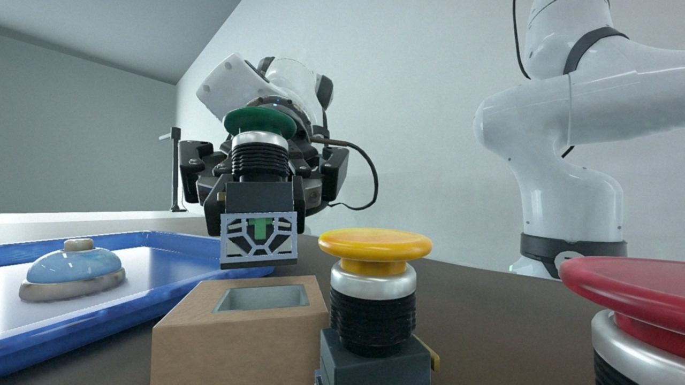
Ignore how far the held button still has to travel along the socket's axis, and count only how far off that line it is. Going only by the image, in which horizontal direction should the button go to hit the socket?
Rightward
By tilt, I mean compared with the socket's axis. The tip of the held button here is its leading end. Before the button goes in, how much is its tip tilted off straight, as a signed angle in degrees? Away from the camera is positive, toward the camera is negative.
-8°
